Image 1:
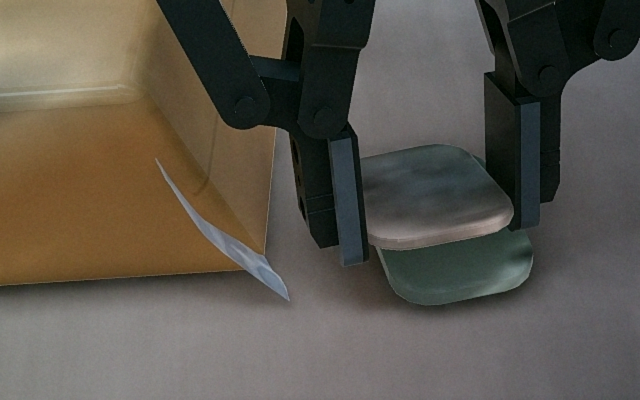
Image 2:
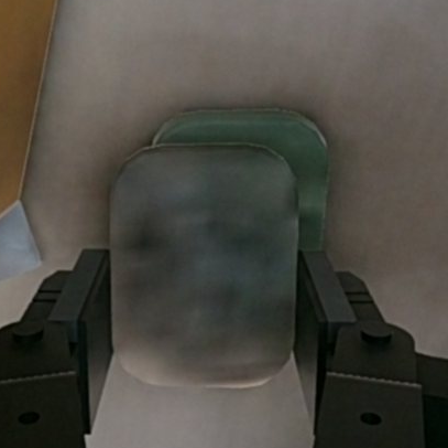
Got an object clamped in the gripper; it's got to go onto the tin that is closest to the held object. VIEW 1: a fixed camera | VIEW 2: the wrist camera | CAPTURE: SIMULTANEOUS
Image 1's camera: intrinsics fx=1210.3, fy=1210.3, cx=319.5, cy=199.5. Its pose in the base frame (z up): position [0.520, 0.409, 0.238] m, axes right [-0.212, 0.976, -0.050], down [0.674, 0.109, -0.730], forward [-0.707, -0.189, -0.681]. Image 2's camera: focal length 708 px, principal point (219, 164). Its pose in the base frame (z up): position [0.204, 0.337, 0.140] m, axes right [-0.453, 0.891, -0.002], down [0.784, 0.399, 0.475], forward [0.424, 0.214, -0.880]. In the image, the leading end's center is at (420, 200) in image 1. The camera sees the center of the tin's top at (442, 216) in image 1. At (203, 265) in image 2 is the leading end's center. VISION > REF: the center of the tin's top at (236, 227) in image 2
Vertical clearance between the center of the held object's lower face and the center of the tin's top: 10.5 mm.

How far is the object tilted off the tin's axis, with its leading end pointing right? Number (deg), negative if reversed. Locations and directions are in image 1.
5
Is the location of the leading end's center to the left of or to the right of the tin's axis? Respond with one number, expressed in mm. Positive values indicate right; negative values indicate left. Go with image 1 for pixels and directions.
-6
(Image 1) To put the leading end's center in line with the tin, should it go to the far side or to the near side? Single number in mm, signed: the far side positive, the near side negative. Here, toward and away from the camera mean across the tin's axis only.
5
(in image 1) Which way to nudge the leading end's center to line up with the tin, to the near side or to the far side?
Far side
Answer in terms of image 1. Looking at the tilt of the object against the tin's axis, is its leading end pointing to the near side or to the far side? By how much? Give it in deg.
17 degrees to the near side
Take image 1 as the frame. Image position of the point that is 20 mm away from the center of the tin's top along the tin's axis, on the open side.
(443, 161)
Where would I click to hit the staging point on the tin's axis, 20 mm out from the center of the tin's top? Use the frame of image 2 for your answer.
(238, 283)
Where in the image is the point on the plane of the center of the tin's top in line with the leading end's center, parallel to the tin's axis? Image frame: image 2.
(204, 237)
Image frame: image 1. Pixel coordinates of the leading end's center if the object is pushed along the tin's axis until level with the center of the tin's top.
(419, 228)
